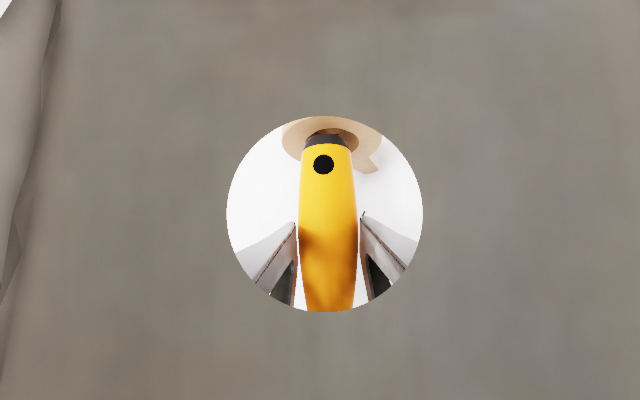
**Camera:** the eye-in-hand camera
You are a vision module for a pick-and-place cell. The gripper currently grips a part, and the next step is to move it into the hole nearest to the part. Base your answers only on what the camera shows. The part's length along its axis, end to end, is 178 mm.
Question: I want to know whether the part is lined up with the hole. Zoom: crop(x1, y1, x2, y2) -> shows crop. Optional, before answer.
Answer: crop(80, 50, 390, 360)
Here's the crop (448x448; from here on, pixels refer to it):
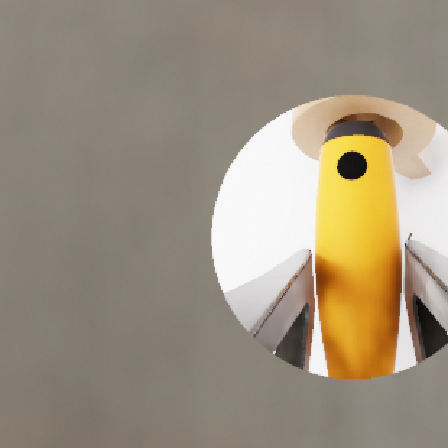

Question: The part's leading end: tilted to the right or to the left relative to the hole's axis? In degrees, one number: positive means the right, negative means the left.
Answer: 0

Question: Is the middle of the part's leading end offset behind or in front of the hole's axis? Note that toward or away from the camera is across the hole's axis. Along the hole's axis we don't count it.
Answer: In front

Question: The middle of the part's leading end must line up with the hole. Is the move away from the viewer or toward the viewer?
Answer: Away

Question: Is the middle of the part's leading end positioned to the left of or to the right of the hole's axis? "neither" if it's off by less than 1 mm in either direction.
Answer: Left

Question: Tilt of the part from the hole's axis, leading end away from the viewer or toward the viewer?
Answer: Toward

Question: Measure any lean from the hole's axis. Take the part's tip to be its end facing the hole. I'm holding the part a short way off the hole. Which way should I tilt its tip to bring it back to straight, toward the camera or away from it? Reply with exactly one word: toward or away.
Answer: away

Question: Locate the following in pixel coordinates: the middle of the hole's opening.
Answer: [363, 137]

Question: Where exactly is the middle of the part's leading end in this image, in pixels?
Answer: [355, 132]

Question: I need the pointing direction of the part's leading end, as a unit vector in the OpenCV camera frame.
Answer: [-0.02, -0.97, 0.23]

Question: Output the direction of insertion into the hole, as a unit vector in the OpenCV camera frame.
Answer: [-0.02, -0.94, 0.33]

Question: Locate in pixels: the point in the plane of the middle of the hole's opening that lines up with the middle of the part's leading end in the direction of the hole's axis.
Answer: [354, 121]

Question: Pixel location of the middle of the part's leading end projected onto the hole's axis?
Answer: [364, 147]
